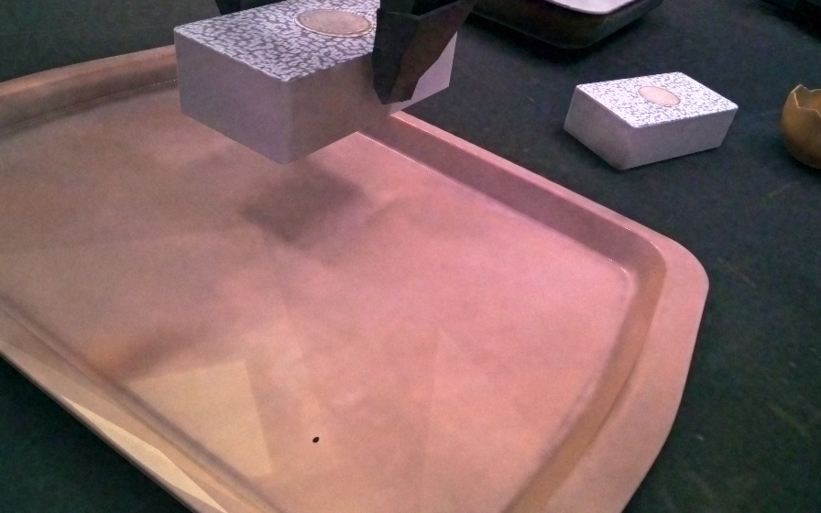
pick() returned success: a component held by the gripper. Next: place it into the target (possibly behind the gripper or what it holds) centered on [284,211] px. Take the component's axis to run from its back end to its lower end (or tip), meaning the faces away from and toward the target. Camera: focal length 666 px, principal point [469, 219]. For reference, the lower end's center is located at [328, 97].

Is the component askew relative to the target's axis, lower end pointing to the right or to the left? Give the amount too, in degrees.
1.3 degrees right
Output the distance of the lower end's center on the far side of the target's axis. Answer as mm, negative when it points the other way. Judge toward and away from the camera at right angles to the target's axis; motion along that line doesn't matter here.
12
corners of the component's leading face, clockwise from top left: [175, 110], [360, 47], [452, 85], [284, 168]
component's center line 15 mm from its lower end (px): [331, 45]
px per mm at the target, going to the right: 3.6
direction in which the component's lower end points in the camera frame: [-0.17, 0.81, 0.56]
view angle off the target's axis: 53.6 degrees
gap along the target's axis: 31 mm
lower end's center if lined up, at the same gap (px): [287, 114]
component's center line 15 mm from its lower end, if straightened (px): [332, 45]
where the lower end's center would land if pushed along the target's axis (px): [321, 190]
